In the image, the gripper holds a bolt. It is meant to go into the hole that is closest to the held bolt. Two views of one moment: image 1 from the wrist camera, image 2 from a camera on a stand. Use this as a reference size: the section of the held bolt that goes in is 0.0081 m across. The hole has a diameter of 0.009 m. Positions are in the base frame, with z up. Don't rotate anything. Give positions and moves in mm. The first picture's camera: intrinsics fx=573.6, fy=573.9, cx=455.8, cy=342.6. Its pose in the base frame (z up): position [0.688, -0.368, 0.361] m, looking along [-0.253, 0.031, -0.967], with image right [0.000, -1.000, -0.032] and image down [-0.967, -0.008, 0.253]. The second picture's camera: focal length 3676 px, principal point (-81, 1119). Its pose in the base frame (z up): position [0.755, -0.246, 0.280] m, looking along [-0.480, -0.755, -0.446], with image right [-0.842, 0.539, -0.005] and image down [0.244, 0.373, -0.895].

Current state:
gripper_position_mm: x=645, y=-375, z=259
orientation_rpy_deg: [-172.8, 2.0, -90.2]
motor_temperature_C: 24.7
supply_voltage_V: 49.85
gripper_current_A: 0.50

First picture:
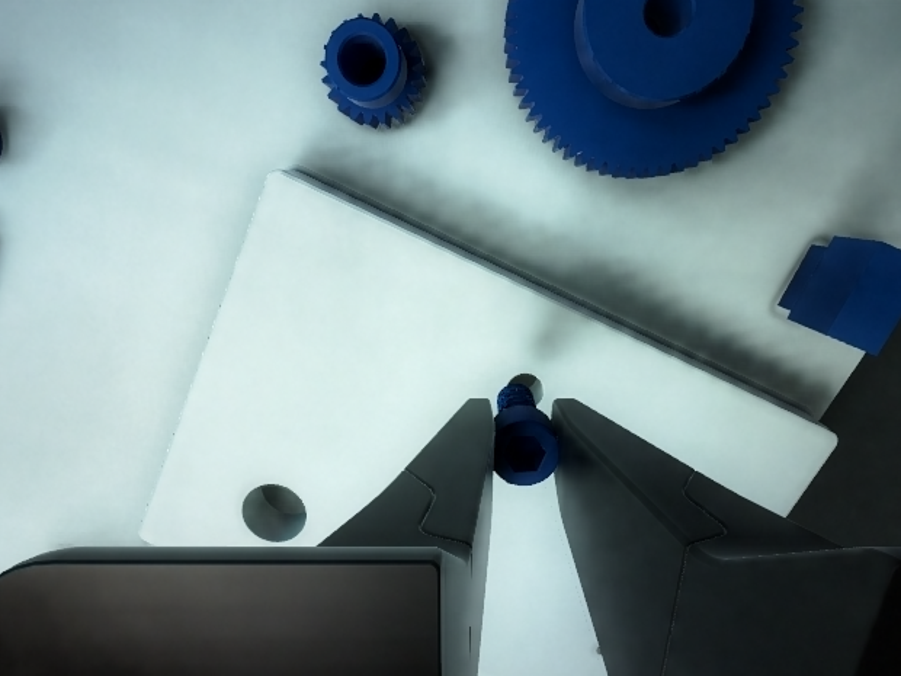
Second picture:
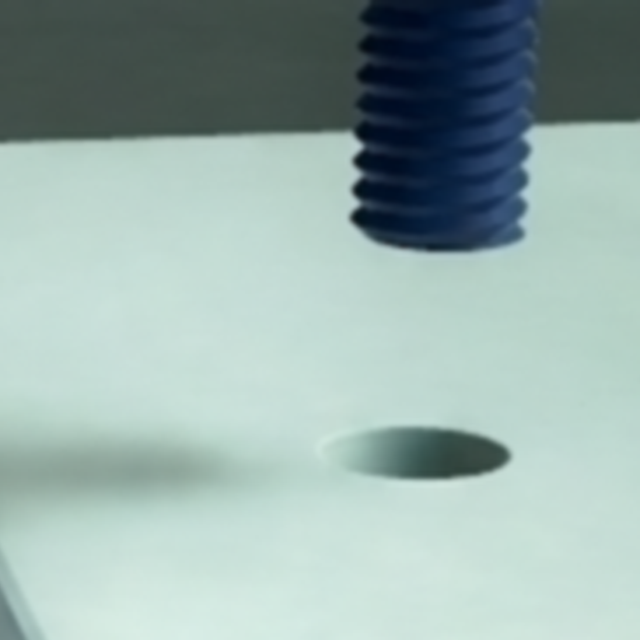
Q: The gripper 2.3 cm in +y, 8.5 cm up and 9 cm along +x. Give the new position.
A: x=735, y=-352, z=344
